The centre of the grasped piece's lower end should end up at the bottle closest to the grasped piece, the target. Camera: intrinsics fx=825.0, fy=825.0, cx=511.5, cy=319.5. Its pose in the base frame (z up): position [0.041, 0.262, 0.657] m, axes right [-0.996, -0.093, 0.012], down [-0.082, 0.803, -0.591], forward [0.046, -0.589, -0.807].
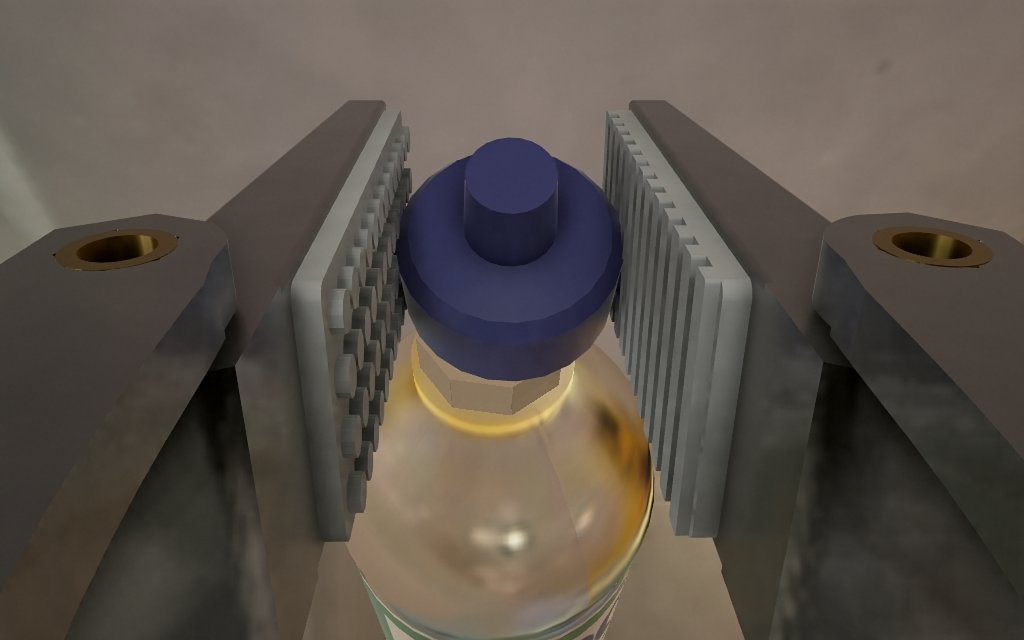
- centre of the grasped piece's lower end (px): (509, 285)
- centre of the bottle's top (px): (493, 322)
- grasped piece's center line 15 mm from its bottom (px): (510, 215)
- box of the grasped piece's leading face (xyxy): [404, 198, 612, 381]
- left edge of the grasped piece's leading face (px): (405, 284)
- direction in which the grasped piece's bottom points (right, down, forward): [-0.01, 0.45, 0.90]
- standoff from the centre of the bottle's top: 7 mm
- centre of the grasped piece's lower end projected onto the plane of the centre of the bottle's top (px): (508, 321)
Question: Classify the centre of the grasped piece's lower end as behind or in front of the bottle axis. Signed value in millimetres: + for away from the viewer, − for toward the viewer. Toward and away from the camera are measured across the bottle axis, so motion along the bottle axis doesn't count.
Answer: 0
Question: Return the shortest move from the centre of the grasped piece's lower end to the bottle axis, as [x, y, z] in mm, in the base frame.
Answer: [1.9, 0.4, 0.0]
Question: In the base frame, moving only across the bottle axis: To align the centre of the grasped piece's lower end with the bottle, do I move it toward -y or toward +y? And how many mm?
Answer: 0 mm
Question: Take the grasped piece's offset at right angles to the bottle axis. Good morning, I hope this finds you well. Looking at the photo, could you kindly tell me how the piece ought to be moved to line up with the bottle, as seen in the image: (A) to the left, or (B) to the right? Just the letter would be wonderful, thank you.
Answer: A
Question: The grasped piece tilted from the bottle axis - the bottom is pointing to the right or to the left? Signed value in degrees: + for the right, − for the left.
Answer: 0
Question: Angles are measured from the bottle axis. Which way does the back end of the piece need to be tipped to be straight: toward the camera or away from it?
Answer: The back end needs to be tipped away from the camera.
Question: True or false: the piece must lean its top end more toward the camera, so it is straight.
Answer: False
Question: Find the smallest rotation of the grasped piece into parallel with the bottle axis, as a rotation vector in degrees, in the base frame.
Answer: [10, 1, 0]
